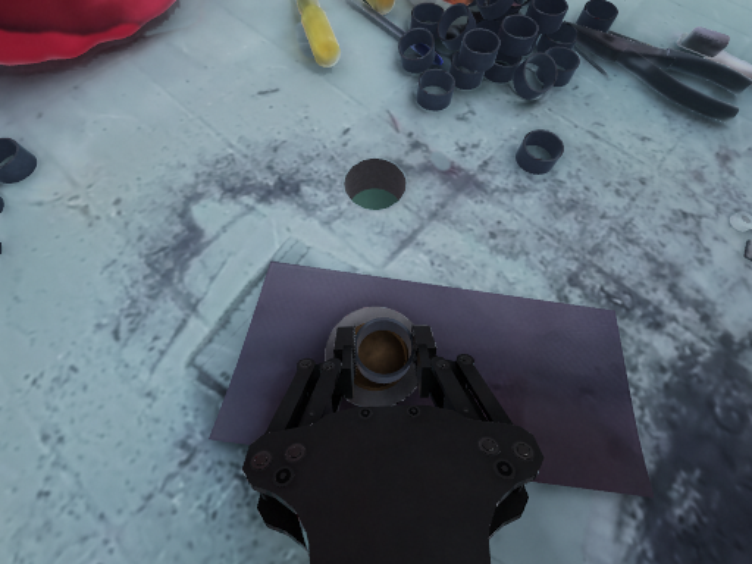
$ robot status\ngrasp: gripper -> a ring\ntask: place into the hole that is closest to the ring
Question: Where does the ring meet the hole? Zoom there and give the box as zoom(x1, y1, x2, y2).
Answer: zoom(310, 240, 460, 390)
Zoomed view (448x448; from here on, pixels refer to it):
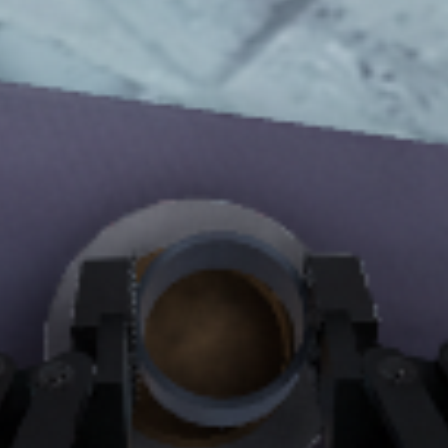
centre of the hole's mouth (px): (195, 342)
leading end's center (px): (219, 340)
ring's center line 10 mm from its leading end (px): (221, 323)
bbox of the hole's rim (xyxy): [102, 251, 288, 438]
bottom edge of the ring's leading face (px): (220, 426)
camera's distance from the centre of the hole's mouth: 18.4 cm
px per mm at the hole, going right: 5.7

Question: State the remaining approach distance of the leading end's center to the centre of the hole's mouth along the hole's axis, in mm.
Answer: Hard to tell when looking along the axis: roughly 0 to 15 mm. A side view would settle it.
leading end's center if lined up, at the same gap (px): (195, 338)
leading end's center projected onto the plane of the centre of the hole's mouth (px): (218, 343)

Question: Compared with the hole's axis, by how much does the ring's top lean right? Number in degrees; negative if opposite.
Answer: 0.0

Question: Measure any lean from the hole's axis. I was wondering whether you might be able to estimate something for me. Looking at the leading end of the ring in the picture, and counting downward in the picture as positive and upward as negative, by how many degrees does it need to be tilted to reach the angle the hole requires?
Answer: -6.2°

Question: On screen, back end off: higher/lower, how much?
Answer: Higher, 6.2°
